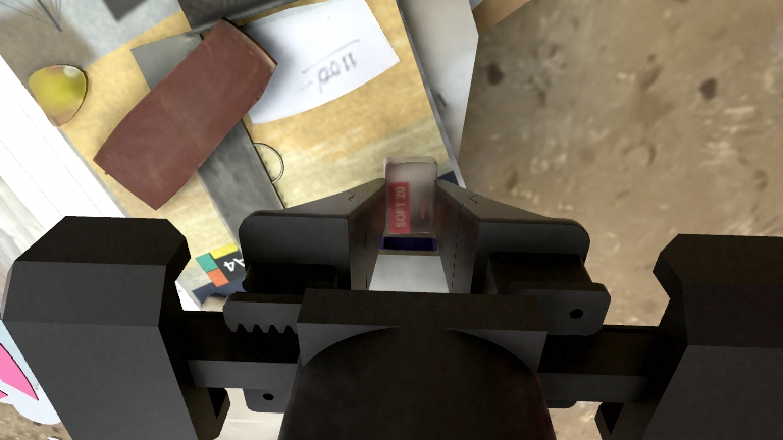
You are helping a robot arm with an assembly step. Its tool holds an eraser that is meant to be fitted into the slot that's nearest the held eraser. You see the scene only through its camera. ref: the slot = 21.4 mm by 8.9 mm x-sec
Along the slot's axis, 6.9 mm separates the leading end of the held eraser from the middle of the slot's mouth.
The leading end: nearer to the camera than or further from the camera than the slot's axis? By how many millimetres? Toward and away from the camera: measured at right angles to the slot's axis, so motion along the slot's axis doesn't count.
0.1 mm nearer

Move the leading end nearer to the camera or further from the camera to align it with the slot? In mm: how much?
0.1 mm further

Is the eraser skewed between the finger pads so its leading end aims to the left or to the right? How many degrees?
0 degrees

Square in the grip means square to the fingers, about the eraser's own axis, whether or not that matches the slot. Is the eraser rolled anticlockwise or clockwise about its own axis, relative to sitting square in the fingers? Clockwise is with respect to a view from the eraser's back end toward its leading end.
anticlockwise

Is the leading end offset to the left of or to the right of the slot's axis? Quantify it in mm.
0.2 mm left

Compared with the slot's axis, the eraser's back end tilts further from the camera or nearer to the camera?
further

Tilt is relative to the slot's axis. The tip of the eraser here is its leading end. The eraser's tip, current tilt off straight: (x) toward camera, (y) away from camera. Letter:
x

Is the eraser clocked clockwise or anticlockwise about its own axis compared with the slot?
anticlockwise

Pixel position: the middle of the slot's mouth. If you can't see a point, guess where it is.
(408, 243)

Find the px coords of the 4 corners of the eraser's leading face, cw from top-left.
(384, 226), (430, 225), (433, 233), (385, 235)

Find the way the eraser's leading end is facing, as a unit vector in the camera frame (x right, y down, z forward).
[-0.02, 0.90, 0.44]

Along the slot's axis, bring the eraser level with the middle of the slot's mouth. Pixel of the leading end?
(407, 243)

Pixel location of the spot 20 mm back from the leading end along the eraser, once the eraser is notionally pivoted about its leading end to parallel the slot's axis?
(410, 188)

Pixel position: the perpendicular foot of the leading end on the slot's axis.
(408, 230)
